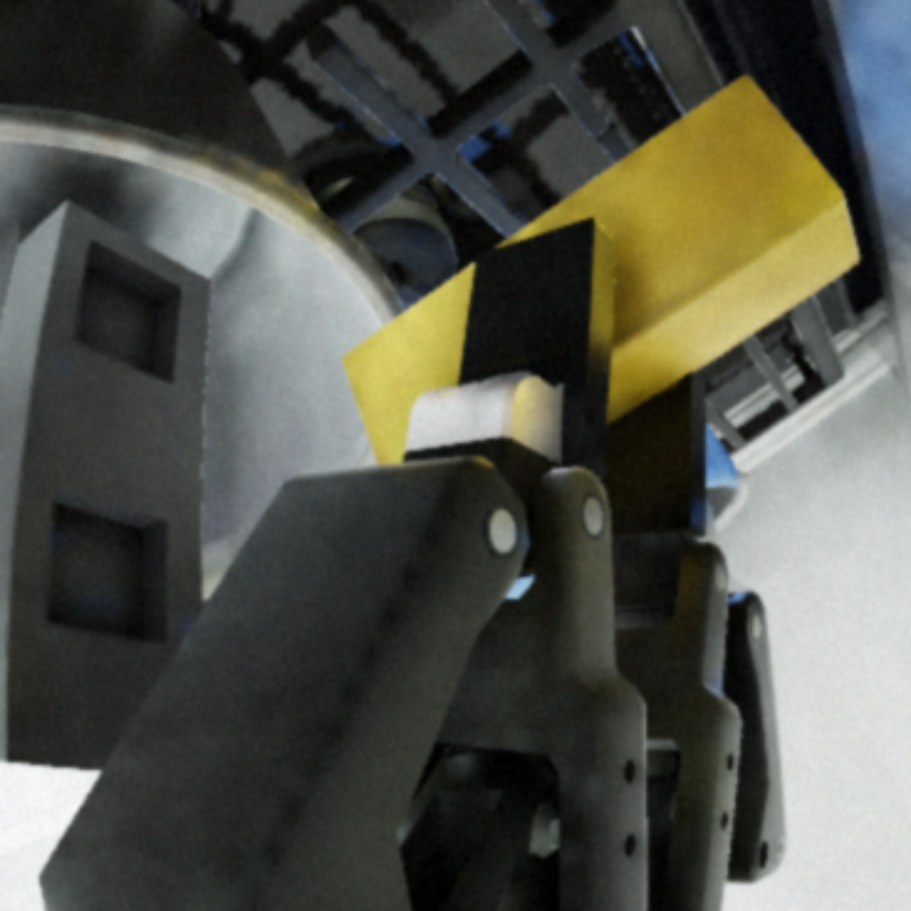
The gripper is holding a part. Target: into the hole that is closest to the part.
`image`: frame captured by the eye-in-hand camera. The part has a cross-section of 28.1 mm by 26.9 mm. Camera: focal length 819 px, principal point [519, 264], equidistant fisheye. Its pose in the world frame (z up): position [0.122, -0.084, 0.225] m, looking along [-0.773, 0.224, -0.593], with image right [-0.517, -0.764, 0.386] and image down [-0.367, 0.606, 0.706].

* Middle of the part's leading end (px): [407, 435]
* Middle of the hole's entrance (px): [110, 567]
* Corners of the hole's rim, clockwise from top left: [54, 484], [167, 520], [167, 645], [45, 621]
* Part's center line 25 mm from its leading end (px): [519, 363]
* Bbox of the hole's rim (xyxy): [45, 484, 167, 645]
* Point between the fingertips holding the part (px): [597, 293]
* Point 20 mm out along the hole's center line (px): [158, 551]
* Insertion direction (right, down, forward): [-0.83, 0.41, 0.36]
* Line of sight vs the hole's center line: 34 degrees
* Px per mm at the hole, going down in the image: 4.4
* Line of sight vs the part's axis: 64 degrees
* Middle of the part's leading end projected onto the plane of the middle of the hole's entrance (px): [145, 537]

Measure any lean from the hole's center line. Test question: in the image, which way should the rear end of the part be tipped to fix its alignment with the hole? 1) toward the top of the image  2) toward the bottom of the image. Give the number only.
2

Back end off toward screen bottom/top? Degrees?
Toward screen top, 9°

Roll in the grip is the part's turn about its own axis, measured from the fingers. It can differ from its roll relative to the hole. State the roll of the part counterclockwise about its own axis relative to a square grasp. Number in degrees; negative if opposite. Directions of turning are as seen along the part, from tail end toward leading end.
13

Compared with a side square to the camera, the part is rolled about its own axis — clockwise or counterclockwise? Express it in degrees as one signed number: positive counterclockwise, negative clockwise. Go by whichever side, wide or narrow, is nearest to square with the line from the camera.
-26

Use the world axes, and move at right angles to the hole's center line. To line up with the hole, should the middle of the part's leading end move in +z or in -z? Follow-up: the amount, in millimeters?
+z, 9 mm

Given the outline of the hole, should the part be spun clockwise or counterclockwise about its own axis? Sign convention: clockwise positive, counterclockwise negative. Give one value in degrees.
8

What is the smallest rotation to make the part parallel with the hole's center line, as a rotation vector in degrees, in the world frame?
[-11, 1, 2]

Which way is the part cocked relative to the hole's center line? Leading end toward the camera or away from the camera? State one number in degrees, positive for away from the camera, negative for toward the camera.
-7

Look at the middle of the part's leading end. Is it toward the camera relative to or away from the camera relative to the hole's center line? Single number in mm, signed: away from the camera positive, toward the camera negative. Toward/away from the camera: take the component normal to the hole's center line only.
13

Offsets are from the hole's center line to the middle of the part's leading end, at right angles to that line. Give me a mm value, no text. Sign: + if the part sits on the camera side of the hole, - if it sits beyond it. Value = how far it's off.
-13

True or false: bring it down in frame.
True

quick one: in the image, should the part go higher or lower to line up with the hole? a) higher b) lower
b

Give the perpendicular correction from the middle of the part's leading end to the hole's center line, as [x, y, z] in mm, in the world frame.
[10.4, 2.2, 8.8]
